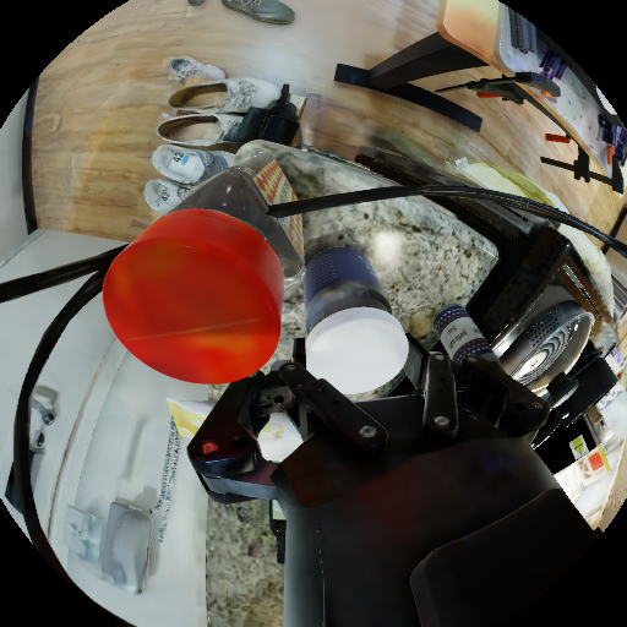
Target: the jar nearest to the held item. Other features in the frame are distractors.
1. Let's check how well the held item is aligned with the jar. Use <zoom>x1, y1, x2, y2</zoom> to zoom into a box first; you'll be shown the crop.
<zoom>270, 240, 430, 400</zoom>
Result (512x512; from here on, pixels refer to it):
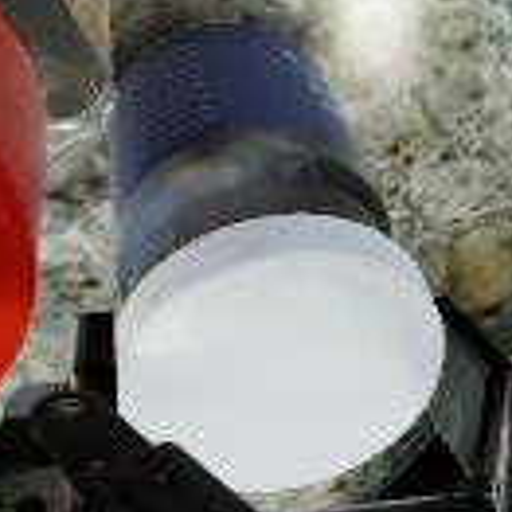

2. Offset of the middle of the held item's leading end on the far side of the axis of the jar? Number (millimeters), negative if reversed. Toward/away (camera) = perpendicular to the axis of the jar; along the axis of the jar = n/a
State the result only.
-4

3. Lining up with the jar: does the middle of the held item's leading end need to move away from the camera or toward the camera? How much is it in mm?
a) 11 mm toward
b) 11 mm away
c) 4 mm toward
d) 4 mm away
d

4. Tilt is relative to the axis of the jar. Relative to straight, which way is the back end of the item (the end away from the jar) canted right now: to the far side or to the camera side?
Camera side

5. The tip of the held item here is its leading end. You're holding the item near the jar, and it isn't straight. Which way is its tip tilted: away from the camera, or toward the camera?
away

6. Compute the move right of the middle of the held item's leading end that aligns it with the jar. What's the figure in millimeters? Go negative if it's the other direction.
0

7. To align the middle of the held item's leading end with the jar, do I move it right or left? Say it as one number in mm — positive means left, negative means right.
0
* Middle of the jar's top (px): (268,318)
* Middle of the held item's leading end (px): (274,350)
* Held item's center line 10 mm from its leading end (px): (282,385)
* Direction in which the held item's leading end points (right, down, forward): [-0.03, -0.57, 0.82]
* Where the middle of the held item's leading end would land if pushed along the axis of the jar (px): (264,308)
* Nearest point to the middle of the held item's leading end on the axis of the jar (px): (278,360)
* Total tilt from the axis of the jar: 7 deg
